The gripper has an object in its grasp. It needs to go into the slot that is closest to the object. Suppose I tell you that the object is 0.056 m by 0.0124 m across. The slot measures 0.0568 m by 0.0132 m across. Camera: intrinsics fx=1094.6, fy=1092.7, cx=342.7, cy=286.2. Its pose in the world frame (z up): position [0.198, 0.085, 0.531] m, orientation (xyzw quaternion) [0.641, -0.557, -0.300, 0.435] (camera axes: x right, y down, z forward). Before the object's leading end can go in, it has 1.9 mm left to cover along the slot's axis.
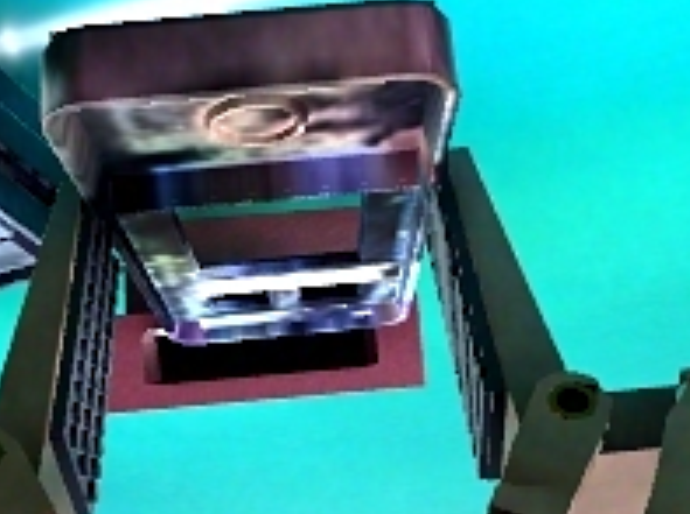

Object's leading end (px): [288, 311]
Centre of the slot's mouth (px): [260, 348]
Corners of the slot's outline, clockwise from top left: [141, 331], [374, 312], [379, 365], [145, 386]
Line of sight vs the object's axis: 15.4 deg
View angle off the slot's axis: 1.5 deg
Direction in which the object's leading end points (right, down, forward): [-0.01, 0.28, 0.96]
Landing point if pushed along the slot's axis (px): [288, 311]

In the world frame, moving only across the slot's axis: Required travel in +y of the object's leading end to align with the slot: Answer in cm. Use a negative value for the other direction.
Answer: 0.68

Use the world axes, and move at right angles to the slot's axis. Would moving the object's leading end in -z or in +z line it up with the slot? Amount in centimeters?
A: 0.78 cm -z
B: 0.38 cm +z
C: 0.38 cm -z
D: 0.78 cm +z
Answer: D

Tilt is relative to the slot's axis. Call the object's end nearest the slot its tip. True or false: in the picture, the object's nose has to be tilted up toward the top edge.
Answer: True

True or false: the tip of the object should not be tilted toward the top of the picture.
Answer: False

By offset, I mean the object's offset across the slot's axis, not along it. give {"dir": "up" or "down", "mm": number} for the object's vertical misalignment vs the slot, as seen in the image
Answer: {"dir": "up", "mm": 9.0}

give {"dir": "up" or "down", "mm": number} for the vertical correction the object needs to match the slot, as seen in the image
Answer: {"dir": "down", "mm": 9.0}

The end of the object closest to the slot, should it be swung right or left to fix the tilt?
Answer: It should be swung left.

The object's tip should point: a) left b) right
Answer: a

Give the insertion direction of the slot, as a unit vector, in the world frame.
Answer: [-0.91, -0.16, -0.38]

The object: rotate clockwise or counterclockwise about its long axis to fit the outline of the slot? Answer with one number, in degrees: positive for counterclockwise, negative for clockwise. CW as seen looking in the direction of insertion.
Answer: -0.4

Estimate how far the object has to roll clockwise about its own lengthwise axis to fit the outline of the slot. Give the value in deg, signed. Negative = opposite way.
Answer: 0.4

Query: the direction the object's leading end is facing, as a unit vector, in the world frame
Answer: [-0.96, -0.21, -0.17]
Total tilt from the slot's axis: 12.5 deg
